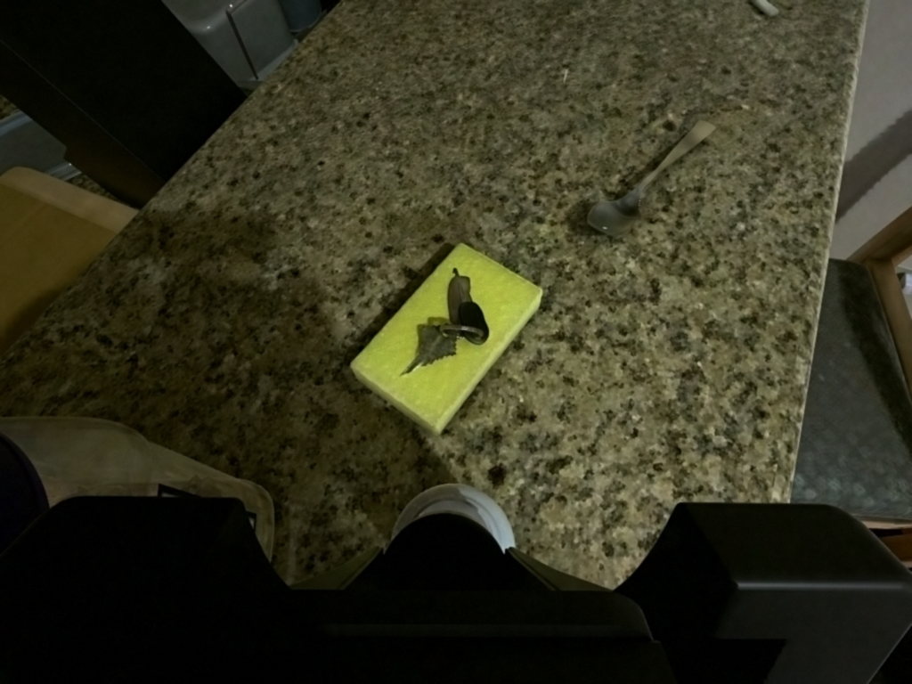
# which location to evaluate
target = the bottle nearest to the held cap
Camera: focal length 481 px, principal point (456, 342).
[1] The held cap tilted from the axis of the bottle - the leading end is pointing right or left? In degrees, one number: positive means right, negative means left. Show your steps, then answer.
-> Leading end at (444, 574)
10 mm back along its center line: (444, 581)
If it were straight, that would be at (442, 573)
The difference has a component of 1.9 px right
At about 3.21 px/mm, that's 1.9 / 3.21 = 0.6 mm
Its top leans asin(0.6 / 10) = 3° that way, so its leading end points left
So: -3

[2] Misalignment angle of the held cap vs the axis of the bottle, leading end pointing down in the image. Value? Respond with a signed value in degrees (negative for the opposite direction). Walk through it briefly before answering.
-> Leading end at (444, 574)
10 mm back along its center line: (444, 581)
If it were straight, that would be at (442, 573)
The difference has a component of 7.8 px down in the image
At about 3.59 px/mm, that's 7.8 / 3.59 = 2.2 mm
Its top leans asin(2.2 / 10) = 13° that way, so its leading end points up in the image
So: -13

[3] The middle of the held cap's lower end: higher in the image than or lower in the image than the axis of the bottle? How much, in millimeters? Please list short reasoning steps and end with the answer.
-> Leading end at (444, 574), bottle at (449, 543)
Gap along the axis ≈ 8.0 mm
Pushed straight on, it lands at (445, 574)
Its miss has a component of 31.0 px down in the image
Scale that way ≈ 3.14 px/mm
Offset = 31.0 / 3.14 = 9.9 mm
So: 9.9 mm lower
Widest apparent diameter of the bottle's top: 97 px
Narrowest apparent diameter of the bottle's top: 89 px
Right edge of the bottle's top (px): (494, 543)
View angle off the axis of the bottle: 5°
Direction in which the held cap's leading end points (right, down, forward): [-0.02, 0.24, 0.97]
